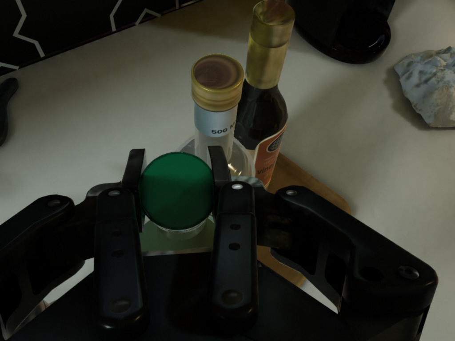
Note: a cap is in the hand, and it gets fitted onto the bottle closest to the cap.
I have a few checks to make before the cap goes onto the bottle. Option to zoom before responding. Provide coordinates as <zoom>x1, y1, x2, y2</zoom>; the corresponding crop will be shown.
<zoom>110, 110, 270, 270</zoom>
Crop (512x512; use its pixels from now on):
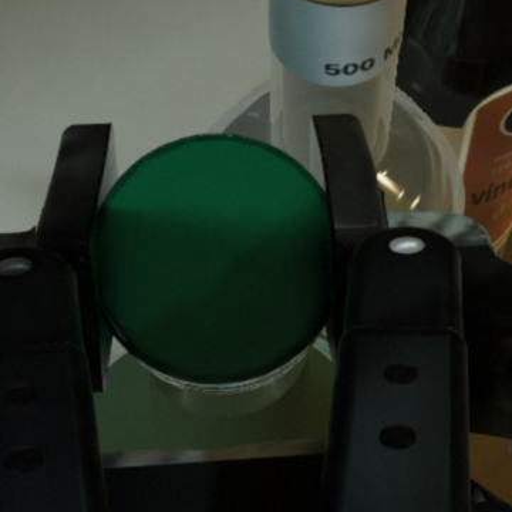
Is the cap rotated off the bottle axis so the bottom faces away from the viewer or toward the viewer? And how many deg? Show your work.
Bottom at (220, 281)
20 mm back along its center line: (217, 259)
If it were straight, that would be at (214, 208)
The difference has a component of 46.9 px toward the viewer
At about 6.96 px/mm, that's 46.9 / 6.96 = 6.7 mm
Its back end leans asin(6.7 / 20) = 20° that way, so its bottom points away from the viewer
So: 20° away
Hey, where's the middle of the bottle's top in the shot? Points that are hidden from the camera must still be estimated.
(226, 338)
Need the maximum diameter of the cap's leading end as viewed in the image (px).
226
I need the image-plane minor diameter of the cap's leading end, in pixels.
220
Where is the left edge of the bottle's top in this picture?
(140, 346)
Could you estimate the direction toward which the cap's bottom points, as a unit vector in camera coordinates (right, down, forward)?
[-0.10, 0.20, 0.97]
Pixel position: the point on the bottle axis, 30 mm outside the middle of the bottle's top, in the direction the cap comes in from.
(217, 241)
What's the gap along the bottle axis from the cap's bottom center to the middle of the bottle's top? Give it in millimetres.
18.6 mm
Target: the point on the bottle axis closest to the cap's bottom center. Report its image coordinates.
(221, 281)
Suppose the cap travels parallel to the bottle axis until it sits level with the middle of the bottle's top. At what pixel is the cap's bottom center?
(225, 338)
